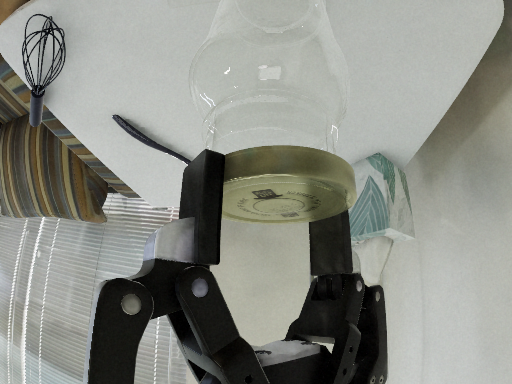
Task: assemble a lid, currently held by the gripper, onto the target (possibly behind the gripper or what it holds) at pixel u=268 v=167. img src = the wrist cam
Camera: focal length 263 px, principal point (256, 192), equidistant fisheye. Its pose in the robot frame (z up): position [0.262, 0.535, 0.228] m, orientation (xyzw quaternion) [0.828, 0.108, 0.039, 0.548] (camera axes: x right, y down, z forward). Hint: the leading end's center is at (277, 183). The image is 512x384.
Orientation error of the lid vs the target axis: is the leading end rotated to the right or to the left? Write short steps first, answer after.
Leading end at (277, 183)
10 mm back along its center line: (278, 205)
If it were straight, that would be at (277, 205)
The difference has a component of 1.1 px to the right
At about 2.41 px/mm, that's 1.1 / 2.41 = 0.5 mm
Its tail end leans asin(0.5 / 10) = 3° that way, so its leading end points to the left
Answer: left
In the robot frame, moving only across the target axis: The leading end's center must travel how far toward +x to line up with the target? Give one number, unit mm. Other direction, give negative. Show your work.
Move to the right ≈ -4.0 mm, along [0.96, 0.27, 0.00]
Move away from the viewer ≈ -0.1 mm, along [0.27, -0.96, 0.00]
x: -4.0 × 0.96 + -0.1 × 0.27 = -3.9 mm
Answer: -3.9
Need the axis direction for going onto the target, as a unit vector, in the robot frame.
[0.00, 0.00, -1.00]
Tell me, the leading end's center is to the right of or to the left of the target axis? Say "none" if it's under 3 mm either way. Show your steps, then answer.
Leading end at (277, 183), target at (268, 167)
Gap along the axis ≈ 7.5 mm
Pushed straight on, it lands at (277, 168)
Its miss has a component of 9.0 px to the right
Scale that way ≈ 2.26 px/mm
Offset = 9.0 / 2.26 = 4.0 mm
Answer: right
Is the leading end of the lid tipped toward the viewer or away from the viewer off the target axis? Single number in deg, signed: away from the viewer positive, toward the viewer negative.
-3
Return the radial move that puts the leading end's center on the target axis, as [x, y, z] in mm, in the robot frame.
[-3.8, -1.0, 0.0]
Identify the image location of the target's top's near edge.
(268, 126)
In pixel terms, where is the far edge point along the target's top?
(268, 194)
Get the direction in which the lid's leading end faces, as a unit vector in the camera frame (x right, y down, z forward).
[0.01, -0.94, 0.34]
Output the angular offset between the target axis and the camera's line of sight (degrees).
61 deg
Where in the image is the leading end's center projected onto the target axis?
(268, 183)
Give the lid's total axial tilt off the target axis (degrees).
4 deg
